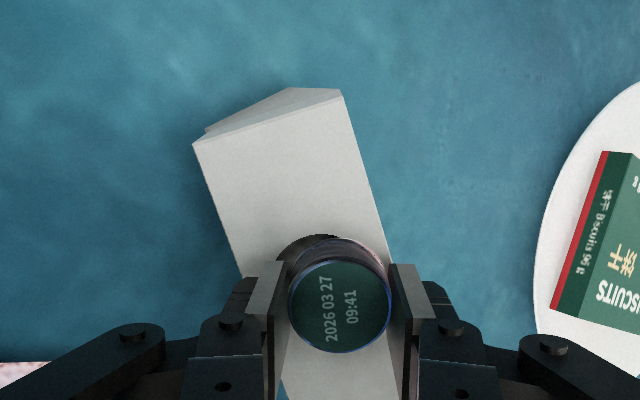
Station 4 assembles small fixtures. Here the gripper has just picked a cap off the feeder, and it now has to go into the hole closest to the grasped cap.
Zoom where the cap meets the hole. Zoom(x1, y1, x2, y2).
zoom(180, 130, 450, 400)
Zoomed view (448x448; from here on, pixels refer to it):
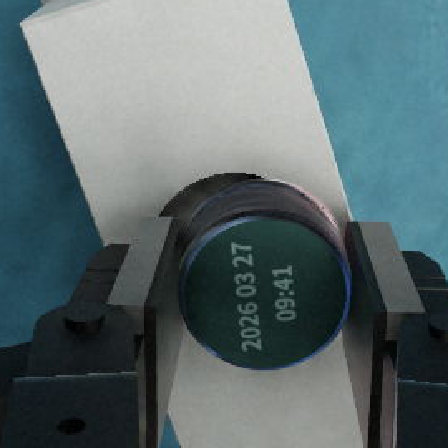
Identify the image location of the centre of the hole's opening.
[234, 253]
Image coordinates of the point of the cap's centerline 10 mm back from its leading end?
[264, 280]
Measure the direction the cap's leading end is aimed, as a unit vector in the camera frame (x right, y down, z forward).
[0.00, -0.27, 0.96]
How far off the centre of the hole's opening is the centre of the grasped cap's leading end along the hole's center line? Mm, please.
1.2 mm
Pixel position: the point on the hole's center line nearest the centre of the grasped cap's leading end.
[234, 256]
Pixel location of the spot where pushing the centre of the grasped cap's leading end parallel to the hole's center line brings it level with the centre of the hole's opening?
[262, 252]
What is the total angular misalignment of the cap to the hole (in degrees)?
0.4 deg
